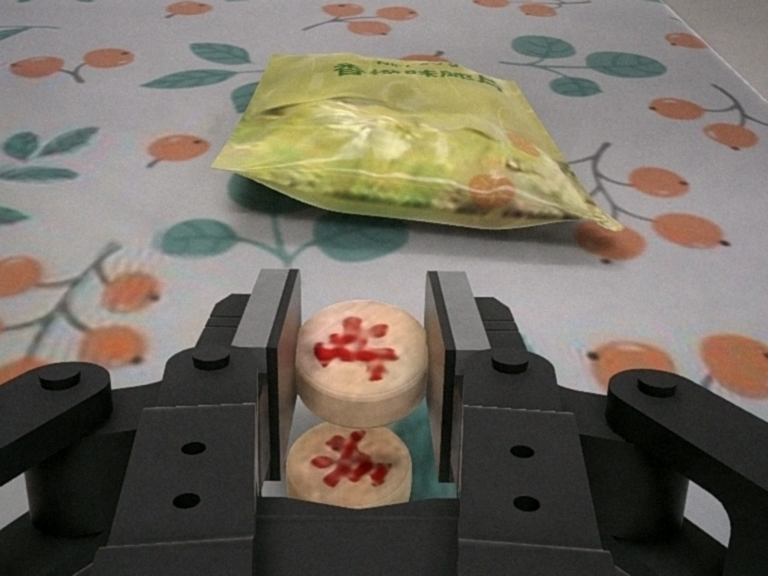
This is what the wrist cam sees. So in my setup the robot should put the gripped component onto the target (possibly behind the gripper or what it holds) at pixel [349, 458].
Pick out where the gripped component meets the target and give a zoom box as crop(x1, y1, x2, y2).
crop(210, 320, 460, 570)
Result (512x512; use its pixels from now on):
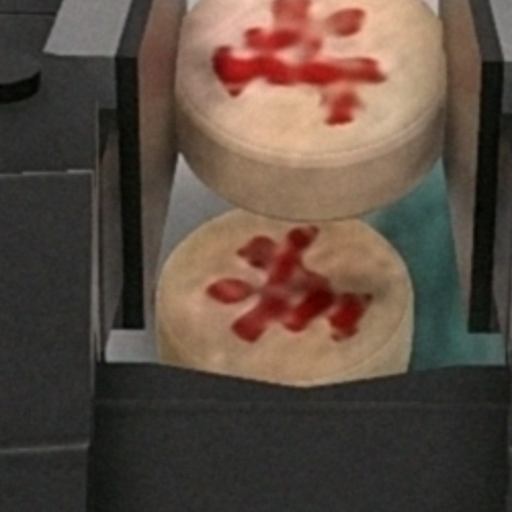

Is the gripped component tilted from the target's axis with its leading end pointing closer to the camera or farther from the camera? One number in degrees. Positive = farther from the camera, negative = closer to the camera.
7

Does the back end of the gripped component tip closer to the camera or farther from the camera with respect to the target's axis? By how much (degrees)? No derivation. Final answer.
closer, 7°

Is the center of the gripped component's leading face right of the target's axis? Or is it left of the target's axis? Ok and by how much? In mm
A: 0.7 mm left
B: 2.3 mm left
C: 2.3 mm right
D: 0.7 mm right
C

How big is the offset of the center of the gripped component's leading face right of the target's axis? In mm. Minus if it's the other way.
2.3

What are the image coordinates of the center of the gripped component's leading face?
[311, 123]

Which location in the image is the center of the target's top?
[284, 283]

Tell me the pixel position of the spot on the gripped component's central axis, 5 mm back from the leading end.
[311, 84]

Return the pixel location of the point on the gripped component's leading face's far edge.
[311, 26]

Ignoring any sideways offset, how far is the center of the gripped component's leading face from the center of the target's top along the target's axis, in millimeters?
20.0 mm

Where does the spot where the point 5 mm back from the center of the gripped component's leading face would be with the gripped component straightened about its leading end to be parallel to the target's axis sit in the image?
[312, 79]

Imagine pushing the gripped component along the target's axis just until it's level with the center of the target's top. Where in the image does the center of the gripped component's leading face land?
[308, 283]

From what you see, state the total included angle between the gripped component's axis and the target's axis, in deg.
7°
